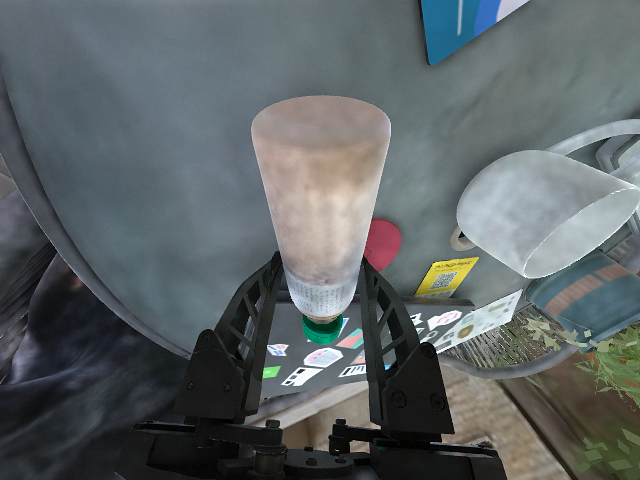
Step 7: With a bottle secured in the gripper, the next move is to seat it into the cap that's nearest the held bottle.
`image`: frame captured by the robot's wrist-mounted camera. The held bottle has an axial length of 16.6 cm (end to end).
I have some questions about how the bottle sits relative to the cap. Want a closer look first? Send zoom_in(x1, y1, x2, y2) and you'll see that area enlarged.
zoom_in(220, 160, 420, 360)
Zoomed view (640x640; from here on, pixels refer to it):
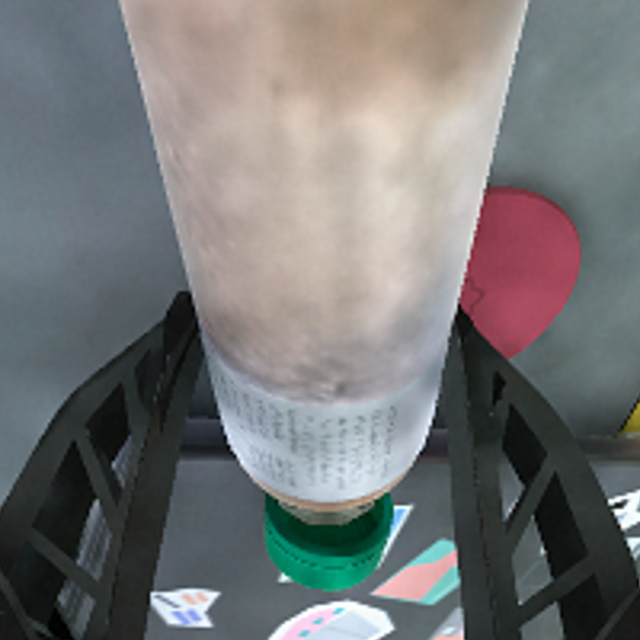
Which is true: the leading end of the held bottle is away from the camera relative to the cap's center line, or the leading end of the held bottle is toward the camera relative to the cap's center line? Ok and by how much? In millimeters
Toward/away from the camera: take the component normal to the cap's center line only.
4.9 mm toward
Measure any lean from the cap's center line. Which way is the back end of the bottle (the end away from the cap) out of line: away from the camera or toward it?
Toward it
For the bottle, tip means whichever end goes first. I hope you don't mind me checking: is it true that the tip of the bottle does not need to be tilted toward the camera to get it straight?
No
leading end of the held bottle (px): [326, 466]
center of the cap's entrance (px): [329, 501]
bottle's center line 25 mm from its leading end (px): [326, 427]
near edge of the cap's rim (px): [323, 547]
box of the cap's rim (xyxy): [276, 460, 383, 547]
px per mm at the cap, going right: 3.2
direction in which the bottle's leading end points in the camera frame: [0.01, 0.65, 0.76]
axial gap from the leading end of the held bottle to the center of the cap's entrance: 19.6 mm
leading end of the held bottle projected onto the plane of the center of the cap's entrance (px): [319, 512]
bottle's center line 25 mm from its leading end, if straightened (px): [336, 402]
